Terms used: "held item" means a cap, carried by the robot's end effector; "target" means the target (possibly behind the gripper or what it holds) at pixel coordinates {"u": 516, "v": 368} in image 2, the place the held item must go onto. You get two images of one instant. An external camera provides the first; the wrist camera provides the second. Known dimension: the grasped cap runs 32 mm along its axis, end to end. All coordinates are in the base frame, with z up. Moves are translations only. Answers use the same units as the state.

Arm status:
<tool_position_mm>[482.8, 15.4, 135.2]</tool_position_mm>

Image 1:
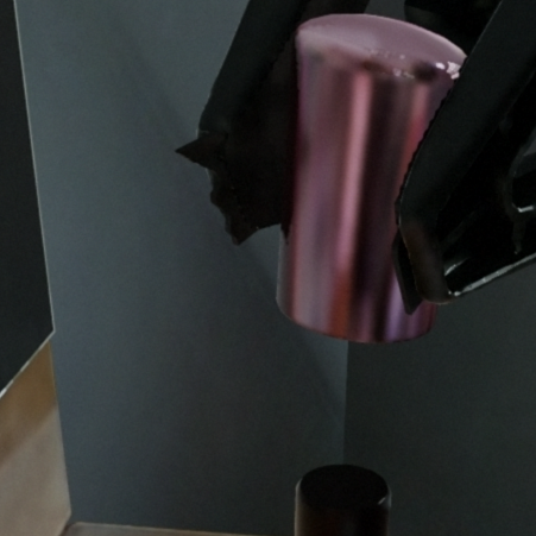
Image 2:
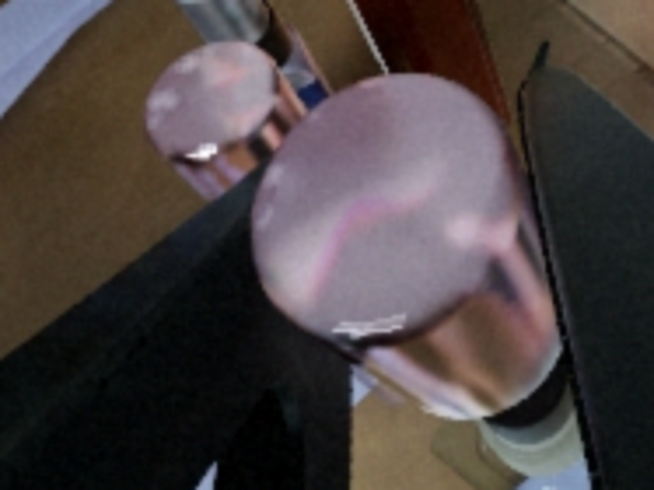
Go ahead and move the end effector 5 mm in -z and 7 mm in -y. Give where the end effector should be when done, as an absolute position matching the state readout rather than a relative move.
[482.8, 8.4, 130.2]
